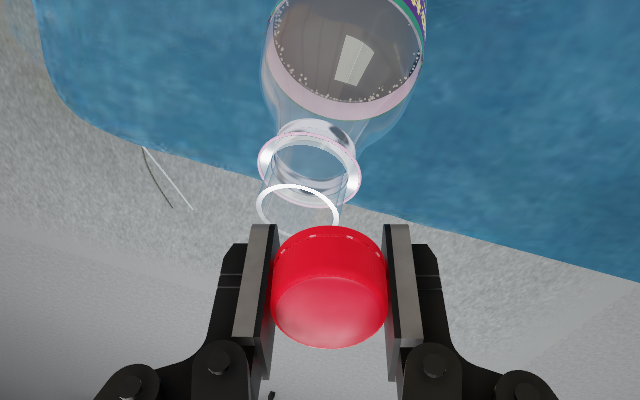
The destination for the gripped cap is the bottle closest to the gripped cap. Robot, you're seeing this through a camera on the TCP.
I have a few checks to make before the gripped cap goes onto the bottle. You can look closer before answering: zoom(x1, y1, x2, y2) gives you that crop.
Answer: zoom(180, 80, 500, 400)
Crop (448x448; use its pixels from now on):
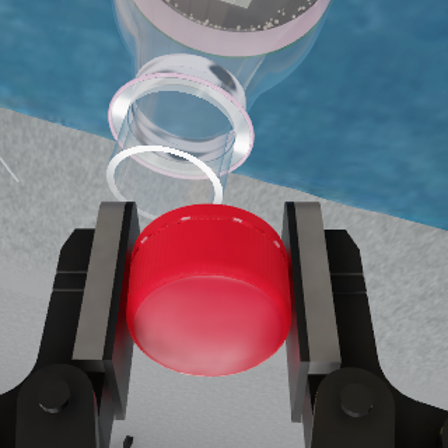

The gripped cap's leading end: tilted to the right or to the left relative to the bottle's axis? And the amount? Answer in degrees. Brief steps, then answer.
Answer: Leading end at (209,262)
10 mm back along its center line: (208,300)
If it were straight, that would be at (199,306)
The difference has a component of 7.0 px to the right
At about 5.34 px/mm, that's 7.0 / 5.34 = 1.3 mm
Its rear end leans asin(1.3 / 10) = 7° that way, so its leading end points to the left
=> left, 7°

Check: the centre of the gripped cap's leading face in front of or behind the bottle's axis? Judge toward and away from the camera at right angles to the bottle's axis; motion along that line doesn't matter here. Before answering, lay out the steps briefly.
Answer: Leading end at (209,262), bottle at (164,186)
Gap along the axis ≈ 14.4 mm
Pushed straight on, it lands at (221,206)
Its miss has a component of 5.0 px away from the viewer
Scale that way ≈ 2.95 px/mm
Offset = 5.0 / 2.95 = 1.7 mm
=> behind

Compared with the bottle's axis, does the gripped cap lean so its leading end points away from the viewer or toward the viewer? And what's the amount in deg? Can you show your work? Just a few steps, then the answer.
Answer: If it were straight, the gripped cap would be seen about 57° from end-on
It's seen about 44° from end-on
Its rear end leans 57 - 44 = 13° toward the viewer, so its leading end points away from the viewer
=> away, 13°
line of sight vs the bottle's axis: 52°
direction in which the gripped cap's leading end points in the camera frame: [0.02, -0.60, 0.80]
